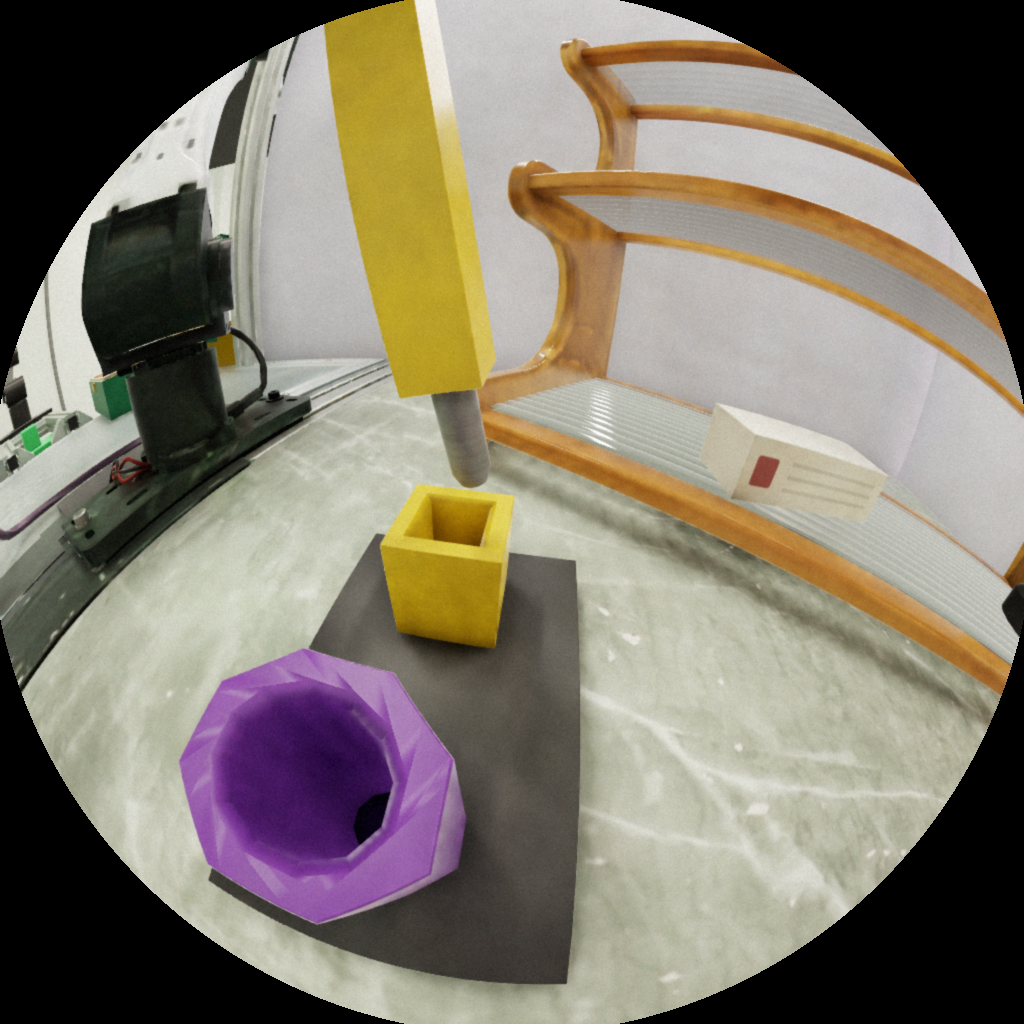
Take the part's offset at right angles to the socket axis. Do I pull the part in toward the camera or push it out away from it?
Push it out away from the camera, 4 mm.
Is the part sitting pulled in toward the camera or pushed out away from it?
Pulled in toward the camera, 4 mm.
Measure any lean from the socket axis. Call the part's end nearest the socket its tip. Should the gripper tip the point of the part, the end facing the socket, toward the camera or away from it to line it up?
Toward the camera
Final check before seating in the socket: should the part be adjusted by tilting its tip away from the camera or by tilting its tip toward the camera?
It should be adjusted by tilting its tip 6° toward the camera.
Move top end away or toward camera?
away
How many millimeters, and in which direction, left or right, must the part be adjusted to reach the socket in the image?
4 mm, left
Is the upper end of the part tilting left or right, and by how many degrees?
Left, 13 degrees
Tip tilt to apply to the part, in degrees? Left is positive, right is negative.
+13°
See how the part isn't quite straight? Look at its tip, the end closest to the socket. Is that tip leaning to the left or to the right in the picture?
Right
